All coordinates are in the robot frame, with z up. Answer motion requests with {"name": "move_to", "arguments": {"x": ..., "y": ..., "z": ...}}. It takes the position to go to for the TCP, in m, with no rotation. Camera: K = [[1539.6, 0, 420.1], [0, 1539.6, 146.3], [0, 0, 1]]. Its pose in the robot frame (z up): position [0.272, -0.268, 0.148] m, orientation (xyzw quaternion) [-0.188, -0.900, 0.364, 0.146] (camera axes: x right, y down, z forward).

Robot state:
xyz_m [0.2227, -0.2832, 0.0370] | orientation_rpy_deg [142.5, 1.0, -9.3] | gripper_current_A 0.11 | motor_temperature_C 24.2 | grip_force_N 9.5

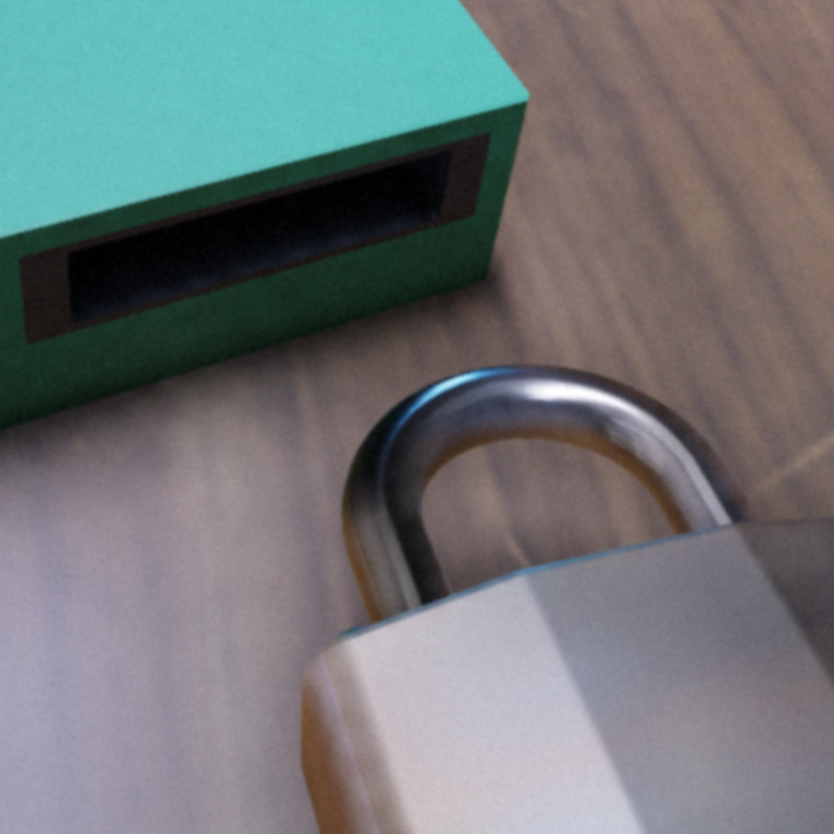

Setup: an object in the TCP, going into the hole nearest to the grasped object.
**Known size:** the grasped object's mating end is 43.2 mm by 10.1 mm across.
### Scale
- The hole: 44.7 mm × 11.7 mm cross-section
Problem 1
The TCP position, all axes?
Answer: [0.2227, -0.2832, 0.0370]

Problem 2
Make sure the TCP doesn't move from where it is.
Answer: {"name": "move_to", "arguments": {"x": 0.2227, "y": -0.2832, "z": 0.0370}}

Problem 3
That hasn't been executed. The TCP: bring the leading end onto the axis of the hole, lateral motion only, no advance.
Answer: {"name": "move_to", "arguments": {"x": 0.2322, "y": -0.2832, "z": 0.0309}}
